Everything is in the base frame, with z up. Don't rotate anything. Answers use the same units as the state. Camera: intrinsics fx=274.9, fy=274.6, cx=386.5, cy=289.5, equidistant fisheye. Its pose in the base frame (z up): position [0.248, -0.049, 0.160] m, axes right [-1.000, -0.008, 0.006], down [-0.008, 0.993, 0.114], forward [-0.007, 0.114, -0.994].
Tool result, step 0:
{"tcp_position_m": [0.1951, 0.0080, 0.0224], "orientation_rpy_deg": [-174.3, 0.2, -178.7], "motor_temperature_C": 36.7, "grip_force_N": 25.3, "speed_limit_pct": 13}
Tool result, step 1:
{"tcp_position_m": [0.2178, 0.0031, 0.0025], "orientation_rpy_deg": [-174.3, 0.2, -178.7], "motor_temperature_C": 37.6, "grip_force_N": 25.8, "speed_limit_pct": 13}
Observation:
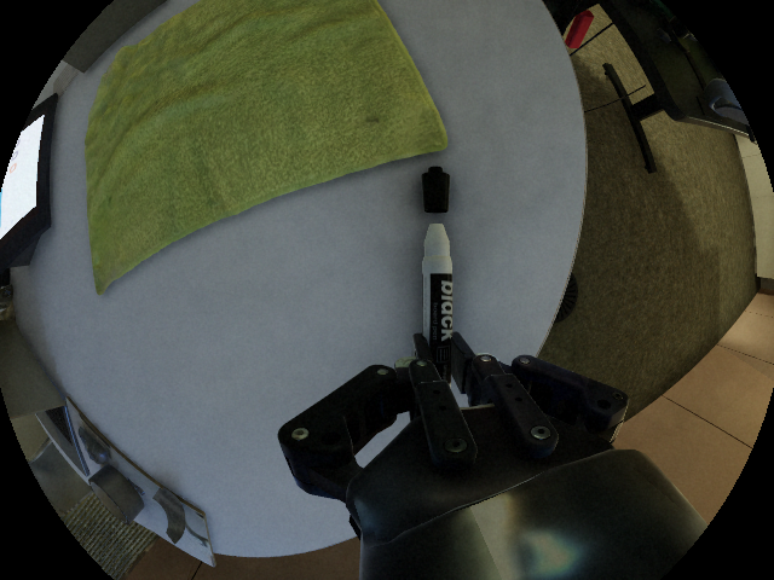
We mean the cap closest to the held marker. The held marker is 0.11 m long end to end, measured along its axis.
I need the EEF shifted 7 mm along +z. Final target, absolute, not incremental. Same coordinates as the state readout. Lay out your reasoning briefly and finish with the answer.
Now at [0.2178, 0.0031, 0.0025]
Move by [0.0000, 0.0000, 0.0070]
x: 0.2178 + 0.0000 = 0.2178
y: 0.0031 + 0.0000 = 0.0031
z: 0.0025 + 0.0070 = 0.0095
Answer: [0.2178, 0.0031, 0.0095]
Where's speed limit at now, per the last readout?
13%
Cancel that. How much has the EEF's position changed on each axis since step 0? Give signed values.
[0.0227, -0.0049, -0.0199]
